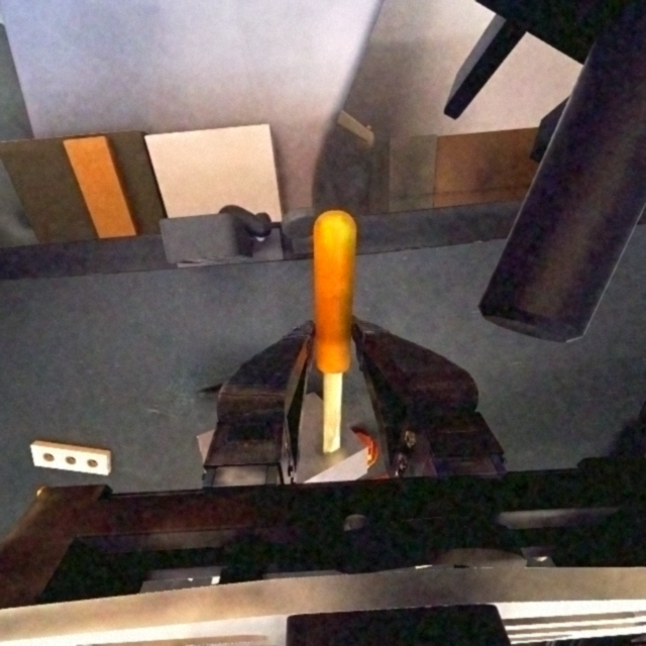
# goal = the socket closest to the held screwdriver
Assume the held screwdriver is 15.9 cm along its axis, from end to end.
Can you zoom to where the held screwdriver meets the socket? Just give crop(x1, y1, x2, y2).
crop(290, 390, 400, 500)
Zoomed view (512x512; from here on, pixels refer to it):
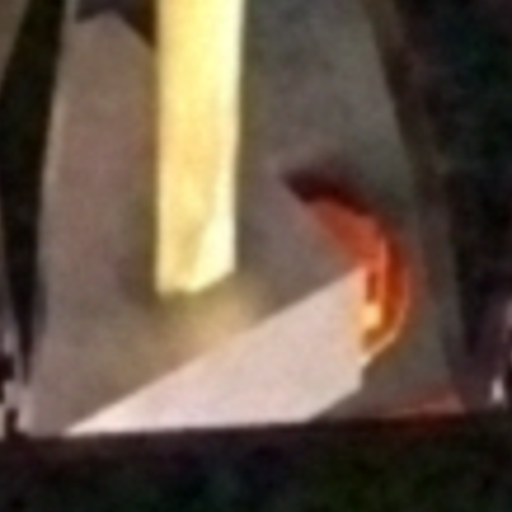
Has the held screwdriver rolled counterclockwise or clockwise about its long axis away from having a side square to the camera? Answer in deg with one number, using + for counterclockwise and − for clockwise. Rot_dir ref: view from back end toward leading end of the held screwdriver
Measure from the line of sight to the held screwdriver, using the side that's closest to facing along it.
33
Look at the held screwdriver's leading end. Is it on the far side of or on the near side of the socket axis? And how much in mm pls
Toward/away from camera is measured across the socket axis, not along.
near side, 3.1 mm
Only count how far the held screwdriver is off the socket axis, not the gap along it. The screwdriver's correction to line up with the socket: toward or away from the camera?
Away
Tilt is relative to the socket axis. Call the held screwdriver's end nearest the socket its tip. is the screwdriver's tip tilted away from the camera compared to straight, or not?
yes
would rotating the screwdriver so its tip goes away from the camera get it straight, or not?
no
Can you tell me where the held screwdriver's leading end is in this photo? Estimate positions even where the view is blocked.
(196, 281)
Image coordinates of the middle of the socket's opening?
(161, 271)
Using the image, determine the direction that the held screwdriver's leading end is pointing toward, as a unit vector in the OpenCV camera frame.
[0.01, 0.88, 0.47]
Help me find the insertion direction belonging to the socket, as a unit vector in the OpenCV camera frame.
[0.02, 0.93, 0.36]
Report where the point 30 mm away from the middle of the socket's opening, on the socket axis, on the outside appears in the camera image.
(158, 117)
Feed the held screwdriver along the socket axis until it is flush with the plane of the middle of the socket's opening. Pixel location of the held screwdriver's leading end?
(196, 287)
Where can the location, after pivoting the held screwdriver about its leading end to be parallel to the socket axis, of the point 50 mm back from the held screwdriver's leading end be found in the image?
(193, 9)
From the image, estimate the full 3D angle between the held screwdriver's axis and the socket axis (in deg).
7°
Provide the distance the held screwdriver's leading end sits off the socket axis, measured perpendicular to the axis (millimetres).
6.1 mm
